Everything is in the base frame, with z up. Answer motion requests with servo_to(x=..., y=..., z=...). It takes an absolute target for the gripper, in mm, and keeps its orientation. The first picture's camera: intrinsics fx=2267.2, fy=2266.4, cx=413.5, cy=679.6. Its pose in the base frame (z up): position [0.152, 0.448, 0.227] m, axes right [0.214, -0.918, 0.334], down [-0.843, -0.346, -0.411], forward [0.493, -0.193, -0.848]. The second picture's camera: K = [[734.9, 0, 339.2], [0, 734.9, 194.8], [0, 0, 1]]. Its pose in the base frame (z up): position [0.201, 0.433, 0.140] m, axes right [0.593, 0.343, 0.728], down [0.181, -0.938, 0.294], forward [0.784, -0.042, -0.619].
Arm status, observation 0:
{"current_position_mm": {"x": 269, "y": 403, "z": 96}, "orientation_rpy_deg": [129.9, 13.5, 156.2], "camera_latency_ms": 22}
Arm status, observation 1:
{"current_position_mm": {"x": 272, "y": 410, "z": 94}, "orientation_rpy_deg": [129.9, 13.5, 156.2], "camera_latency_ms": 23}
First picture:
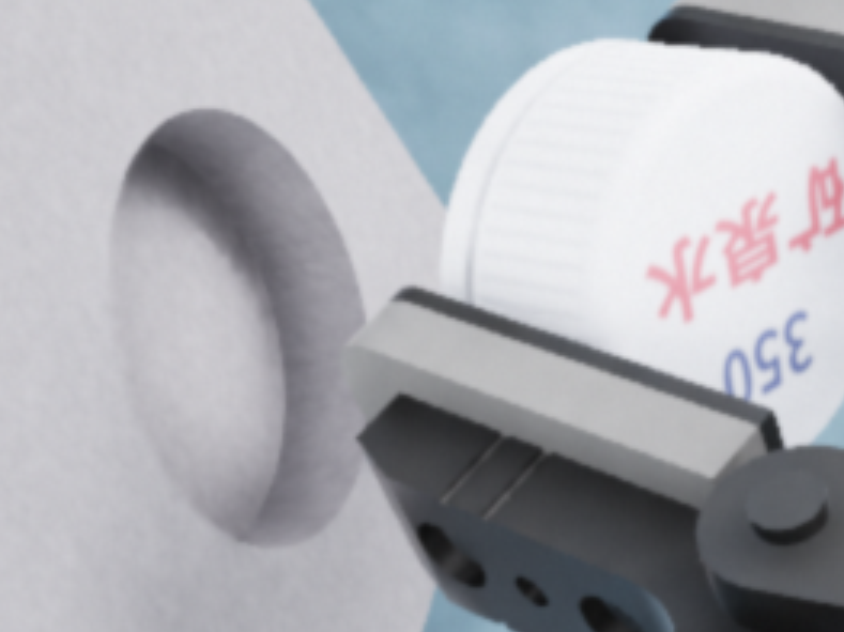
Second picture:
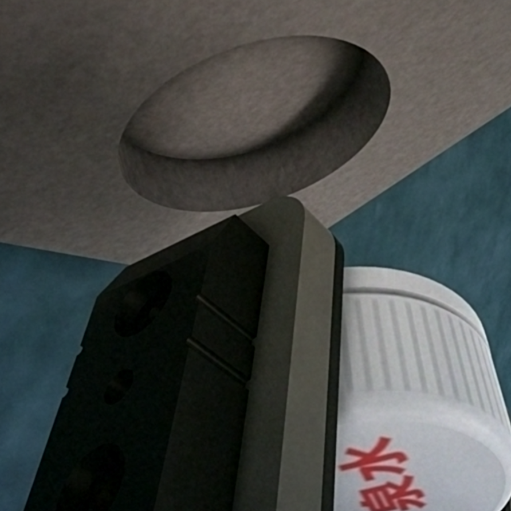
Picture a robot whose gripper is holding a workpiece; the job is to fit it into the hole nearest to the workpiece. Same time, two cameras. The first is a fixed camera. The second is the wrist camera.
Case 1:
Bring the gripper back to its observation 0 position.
servo_to(x=269, y=403, z=96)
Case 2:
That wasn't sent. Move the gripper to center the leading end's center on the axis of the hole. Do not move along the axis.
servo_to(x=272, y=410, z=94)
